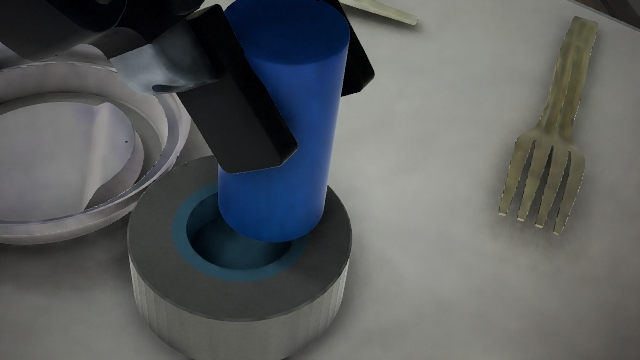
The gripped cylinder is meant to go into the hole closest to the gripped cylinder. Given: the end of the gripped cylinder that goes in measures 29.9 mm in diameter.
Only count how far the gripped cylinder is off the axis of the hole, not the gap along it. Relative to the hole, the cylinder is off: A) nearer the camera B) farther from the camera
B
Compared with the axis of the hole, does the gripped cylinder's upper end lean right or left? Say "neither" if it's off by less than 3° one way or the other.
neither
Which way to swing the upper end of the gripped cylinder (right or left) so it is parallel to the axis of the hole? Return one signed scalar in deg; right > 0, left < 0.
-1.1
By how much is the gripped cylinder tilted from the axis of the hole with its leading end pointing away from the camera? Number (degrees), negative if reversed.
0.7
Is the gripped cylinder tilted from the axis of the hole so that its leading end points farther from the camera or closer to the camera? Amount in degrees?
0.7° farther
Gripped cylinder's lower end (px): (271, 202)
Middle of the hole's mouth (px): (241, 227)
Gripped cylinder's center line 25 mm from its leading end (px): (277, 137)
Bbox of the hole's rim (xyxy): [186, 188, 295, 269]
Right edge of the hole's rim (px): (296, 229)
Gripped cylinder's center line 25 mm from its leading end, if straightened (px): (275, 136)
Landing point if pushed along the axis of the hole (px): (270, 213)
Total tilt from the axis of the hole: 1.3°
